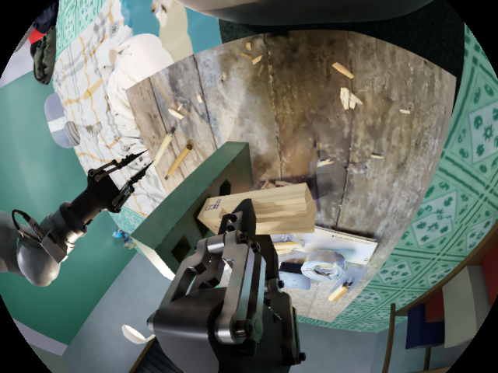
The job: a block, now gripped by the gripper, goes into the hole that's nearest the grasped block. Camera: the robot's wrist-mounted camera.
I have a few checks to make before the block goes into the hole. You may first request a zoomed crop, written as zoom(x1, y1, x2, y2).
zoom(170, 130, 330, 290)
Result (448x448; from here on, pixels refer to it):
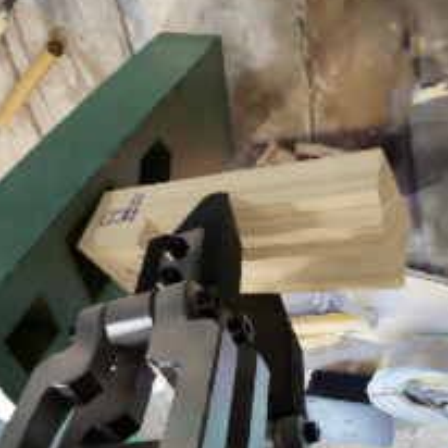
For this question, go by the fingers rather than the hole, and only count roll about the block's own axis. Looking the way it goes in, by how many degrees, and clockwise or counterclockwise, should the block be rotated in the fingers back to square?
It should be rotated 11° clockwise back to square.
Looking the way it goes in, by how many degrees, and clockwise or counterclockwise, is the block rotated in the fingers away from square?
It's rotated 11° counterclockwise away from square.
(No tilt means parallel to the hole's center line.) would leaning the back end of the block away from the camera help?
yes
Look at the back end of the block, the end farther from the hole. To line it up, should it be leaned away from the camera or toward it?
Away
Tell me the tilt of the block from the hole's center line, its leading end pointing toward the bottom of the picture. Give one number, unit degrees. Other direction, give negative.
13
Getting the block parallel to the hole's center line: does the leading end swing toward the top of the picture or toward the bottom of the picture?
Up
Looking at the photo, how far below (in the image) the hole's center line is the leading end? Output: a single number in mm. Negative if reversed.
-2.3
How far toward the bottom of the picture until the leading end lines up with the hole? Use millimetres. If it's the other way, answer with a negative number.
2.3
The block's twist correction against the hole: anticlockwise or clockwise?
The twist correction is clockwise.
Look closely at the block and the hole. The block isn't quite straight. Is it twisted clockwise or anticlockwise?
anticlockwise
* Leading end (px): (117, 243)
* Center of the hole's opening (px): (100, 245)
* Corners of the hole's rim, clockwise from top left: (109, 185), (130, 250), (93, 303), (64, 239)
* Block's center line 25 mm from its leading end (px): (170, 240)
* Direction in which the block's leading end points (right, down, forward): [-0.83, 0.15, 0.54]
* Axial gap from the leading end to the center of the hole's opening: 7.3 mm
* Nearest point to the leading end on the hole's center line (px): (117, 250)
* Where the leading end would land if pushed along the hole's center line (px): (101, 239)
